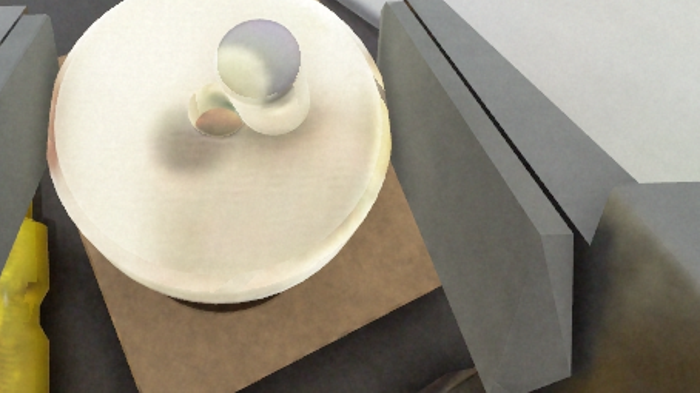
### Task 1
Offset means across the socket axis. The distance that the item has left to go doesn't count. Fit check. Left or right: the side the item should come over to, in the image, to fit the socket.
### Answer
Right
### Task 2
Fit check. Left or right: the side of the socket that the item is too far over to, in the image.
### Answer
Left
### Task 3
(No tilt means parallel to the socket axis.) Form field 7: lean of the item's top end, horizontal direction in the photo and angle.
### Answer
Left, 3°
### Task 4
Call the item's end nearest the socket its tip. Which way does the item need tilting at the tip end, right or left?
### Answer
Left
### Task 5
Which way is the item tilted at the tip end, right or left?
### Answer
Right
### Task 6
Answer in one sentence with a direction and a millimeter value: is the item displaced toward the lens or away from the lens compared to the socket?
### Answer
It is displaced 7.1 mm toward the lens.
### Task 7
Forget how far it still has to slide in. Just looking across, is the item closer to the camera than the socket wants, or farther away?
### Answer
closer
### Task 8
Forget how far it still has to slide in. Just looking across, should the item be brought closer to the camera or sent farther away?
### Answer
farther away
